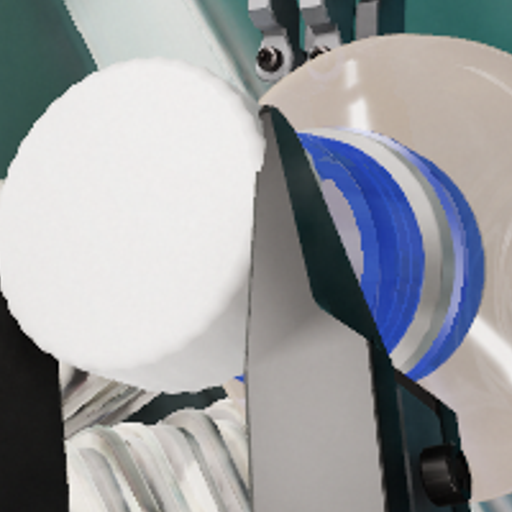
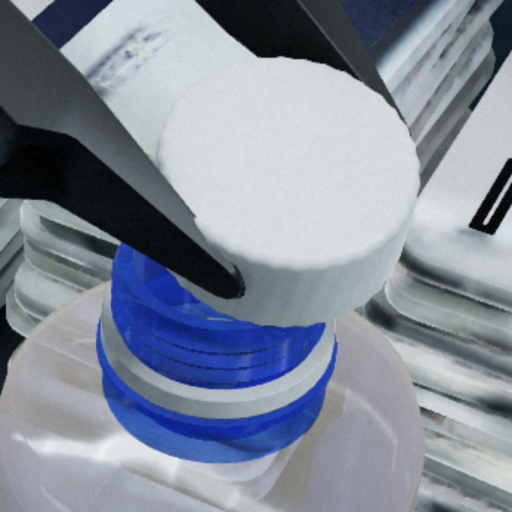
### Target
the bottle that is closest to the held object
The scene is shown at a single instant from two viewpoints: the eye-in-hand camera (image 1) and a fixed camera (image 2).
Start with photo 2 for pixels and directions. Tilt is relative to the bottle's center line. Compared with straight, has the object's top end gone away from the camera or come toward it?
Toward
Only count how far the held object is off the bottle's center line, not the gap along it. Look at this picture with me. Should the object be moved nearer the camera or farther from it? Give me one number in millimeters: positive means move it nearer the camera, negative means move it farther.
+2 mm
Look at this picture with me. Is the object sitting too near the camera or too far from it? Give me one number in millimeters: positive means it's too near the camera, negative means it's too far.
-2 mm
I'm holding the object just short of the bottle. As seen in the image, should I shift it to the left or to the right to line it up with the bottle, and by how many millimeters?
To the left, 7 mm
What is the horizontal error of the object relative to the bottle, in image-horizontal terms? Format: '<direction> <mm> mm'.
right 7 mm
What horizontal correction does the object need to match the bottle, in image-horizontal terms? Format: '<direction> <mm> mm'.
left 7 mm
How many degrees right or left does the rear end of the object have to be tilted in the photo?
4° left.
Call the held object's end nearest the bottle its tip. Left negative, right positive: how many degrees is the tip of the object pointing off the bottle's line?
-4°
